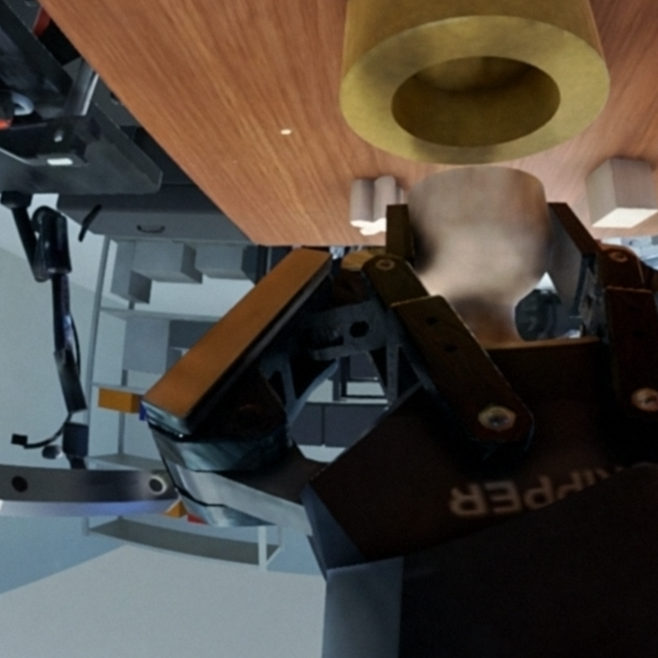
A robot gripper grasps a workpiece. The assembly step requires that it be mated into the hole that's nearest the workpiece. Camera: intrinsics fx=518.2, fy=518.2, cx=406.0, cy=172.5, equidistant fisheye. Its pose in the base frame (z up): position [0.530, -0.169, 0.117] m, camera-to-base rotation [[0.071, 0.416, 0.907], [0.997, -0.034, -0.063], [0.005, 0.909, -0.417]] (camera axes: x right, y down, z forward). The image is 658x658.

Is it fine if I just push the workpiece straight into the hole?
Not yet. Move the workpiece 2.2 mm right and 27.7 mm towards the camera. Then push it straight in.

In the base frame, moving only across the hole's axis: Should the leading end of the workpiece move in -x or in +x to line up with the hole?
-x

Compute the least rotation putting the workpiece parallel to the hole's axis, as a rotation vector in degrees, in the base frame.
[0, 1, 0]

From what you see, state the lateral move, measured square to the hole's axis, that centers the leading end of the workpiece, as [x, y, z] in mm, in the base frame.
[-27.8, 0.0, 0.0]

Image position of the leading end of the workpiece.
(475, 196)

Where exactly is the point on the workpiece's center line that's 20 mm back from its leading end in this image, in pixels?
(479, 253)

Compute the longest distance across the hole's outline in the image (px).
170

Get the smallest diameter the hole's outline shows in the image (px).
90

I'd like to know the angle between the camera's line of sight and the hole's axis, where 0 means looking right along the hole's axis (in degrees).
58

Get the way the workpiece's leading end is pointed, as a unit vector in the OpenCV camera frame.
[-0.01, -0.90, 0.44]

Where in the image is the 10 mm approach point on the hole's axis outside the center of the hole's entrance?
(478, 137)

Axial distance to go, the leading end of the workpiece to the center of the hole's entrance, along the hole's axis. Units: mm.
17.1 mm

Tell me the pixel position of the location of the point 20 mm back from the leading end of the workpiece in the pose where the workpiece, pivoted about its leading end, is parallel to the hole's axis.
(478, 254)

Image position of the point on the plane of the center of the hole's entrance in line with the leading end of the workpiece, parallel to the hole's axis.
(472, 150)

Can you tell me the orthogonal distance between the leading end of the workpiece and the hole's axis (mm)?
27.8
